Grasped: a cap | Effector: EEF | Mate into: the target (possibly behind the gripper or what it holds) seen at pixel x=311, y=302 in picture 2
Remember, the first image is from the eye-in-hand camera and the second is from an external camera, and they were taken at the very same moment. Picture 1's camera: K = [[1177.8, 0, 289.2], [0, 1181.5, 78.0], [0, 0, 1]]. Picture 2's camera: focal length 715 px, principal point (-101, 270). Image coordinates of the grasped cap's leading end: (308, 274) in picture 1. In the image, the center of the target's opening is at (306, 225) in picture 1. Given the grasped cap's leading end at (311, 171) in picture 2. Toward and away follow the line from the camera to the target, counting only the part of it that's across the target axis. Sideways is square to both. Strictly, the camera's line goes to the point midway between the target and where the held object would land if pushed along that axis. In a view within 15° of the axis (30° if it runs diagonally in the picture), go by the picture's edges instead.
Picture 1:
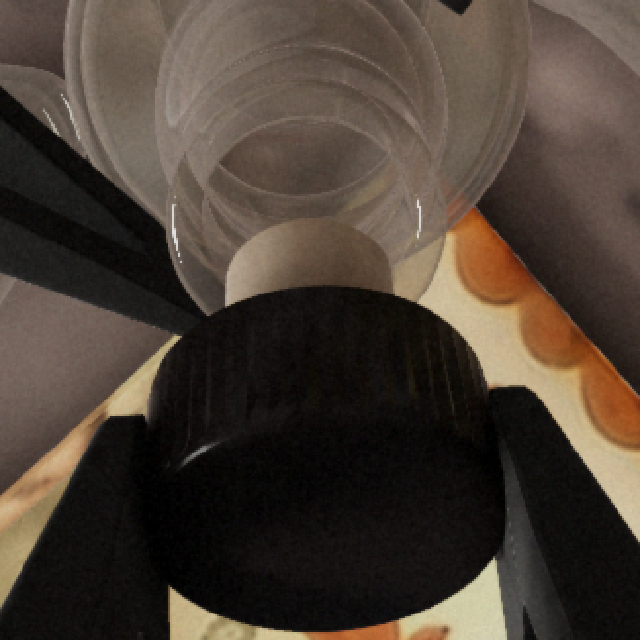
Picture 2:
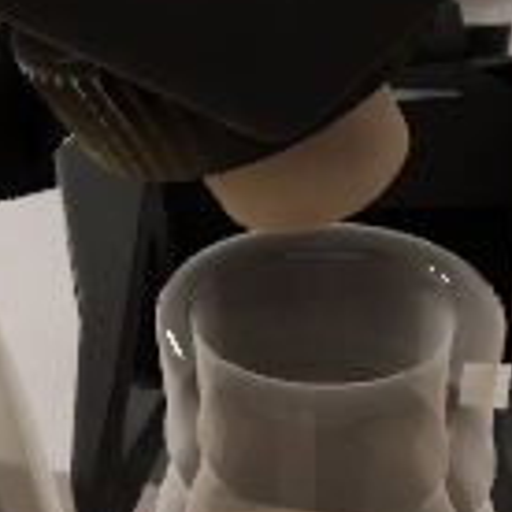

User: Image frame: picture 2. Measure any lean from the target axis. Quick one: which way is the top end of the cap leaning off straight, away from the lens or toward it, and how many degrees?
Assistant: Toward the lens, 16°
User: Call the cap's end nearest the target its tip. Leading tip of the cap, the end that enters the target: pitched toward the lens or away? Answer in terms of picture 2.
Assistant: Away
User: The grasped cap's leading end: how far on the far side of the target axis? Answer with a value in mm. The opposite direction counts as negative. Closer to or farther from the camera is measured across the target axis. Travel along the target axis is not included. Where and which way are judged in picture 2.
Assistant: 0
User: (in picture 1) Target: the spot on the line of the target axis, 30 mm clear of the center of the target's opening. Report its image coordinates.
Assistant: (312, 342)
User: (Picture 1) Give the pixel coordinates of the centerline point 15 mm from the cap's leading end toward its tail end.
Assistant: (317, 402)
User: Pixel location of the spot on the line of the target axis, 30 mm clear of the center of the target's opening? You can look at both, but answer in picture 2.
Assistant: (308, 5)
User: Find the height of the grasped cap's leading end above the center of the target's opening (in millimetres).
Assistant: 15
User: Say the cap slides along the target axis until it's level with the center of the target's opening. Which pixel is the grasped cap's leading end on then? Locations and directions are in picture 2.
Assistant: (312, 301)
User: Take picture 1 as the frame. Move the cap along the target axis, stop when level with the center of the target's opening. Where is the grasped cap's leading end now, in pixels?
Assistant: (306, 223)
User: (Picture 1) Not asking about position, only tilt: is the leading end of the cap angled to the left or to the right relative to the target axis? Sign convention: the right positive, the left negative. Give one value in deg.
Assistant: -1
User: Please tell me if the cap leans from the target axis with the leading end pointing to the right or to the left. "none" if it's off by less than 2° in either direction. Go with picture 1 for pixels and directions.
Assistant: none
